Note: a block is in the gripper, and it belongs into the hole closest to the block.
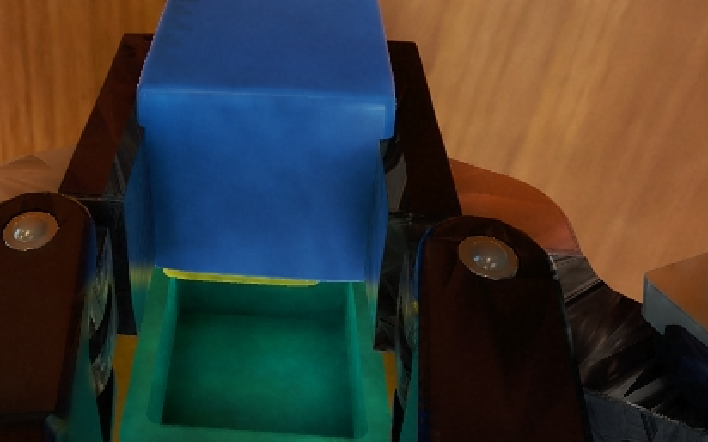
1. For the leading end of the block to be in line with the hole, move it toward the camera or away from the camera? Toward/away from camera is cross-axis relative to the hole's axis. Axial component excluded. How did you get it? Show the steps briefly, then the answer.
Leading end at (263, 201), hole at (258, 334)
Gap along the axis ≈ 33.6 mm
Pushed straight in, it lands at (260, 349)
Its miss has a component of 15.2 px toward the camera
Scale that way ≈ 4.89 px/mm
Offset = 15.2 / 4.89 = 3.1 mm
=> Away
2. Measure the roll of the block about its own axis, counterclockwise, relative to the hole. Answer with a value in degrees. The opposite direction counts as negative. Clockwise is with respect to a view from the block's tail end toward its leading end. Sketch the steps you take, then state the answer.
Across its leading end, its midline runs from (166, 194) to (363, 207)
Matched to the hole, that would run from (165, 196) to (363, 205)
So it's rolled about 1° clockwise
=> -1
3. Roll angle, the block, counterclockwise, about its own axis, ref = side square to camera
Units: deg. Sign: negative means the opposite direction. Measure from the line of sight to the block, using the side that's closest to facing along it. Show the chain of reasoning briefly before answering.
Across its leading end, its midline runs from (166, 194) to (363, 207)
Square to the camera, that would run from (165, 196) to (363, 205)
So it's rolled about 2° clockwise
=> -2
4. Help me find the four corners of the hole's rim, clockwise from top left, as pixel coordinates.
(174, 253), (350, 262), (368, 439), (144, 422)
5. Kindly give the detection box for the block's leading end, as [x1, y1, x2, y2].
[147, 132, 372, 291]
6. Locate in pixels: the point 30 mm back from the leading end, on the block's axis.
(267, 28)
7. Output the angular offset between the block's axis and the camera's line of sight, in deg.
47°
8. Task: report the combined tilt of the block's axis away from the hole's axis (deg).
1°
